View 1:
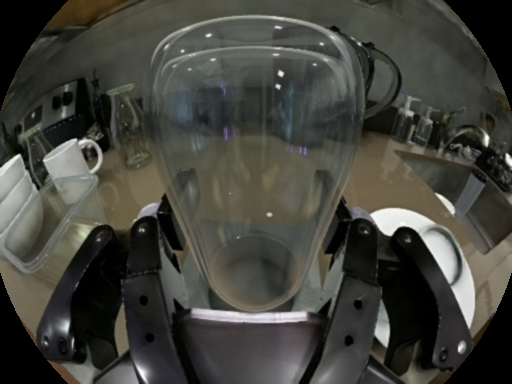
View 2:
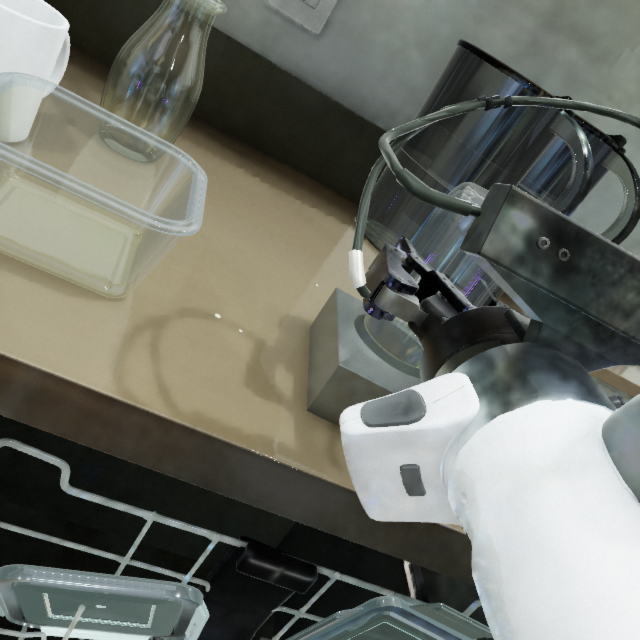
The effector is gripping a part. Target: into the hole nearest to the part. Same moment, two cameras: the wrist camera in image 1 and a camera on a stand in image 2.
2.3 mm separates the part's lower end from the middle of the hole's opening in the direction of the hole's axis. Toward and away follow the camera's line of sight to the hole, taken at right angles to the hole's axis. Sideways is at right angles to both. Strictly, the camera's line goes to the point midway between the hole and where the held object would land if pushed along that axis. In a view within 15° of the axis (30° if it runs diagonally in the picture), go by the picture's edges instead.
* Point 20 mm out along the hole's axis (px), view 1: [250, 262]
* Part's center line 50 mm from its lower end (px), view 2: [436, 290]
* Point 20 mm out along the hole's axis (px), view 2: [409, 325]
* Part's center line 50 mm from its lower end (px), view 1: [254, 220]
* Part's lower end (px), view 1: [255, 268]
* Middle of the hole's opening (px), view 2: [394, 345]

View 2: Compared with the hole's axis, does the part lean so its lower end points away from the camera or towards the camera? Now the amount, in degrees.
Away, 1°
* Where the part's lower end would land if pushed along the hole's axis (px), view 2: [397, 343]
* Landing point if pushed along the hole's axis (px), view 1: [255, 270]
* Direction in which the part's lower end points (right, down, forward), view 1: [0.00, 0.78, 0.63]

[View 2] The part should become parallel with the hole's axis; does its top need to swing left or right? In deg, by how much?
0°

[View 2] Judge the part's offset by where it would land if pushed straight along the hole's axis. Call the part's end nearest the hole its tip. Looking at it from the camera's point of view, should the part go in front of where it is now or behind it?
front
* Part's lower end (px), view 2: [398, 341]
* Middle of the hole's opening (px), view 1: [250, 276]
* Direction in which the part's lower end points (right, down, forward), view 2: [-0.50, 0.76, 0.41]

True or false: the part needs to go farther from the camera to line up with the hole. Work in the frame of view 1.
False

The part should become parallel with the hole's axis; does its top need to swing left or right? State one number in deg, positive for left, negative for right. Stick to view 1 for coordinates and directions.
-1
